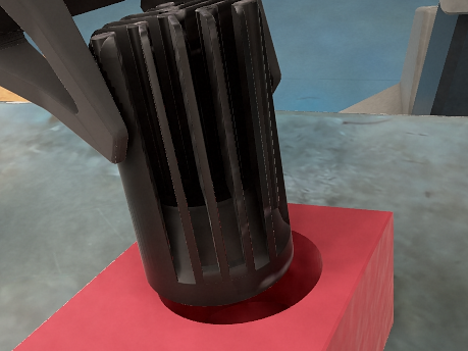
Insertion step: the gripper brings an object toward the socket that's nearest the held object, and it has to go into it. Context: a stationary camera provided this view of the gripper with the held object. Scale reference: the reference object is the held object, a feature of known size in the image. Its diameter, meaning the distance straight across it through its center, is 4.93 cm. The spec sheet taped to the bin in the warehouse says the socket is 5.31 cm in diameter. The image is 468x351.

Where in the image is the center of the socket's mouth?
[236, 267]
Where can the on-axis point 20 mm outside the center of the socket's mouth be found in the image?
[225, 213]
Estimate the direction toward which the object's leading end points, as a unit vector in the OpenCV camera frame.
[0.20, 0.83, 0.53]
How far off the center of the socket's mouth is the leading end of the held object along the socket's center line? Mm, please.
1.7 mm
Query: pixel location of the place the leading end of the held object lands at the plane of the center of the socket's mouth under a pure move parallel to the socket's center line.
[218, 260]
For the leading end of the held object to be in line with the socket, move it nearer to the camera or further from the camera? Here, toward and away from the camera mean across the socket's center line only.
Nearer
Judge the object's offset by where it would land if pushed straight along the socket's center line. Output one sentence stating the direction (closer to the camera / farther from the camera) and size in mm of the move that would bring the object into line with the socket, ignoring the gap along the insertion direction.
Move it 6.4 mm closer to the camera.
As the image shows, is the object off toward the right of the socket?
No
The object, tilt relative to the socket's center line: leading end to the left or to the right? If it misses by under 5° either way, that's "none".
none
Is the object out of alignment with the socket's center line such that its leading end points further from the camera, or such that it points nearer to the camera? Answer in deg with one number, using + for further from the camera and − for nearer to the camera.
3
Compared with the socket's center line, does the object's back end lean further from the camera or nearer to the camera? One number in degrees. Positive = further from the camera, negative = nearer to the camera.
-3
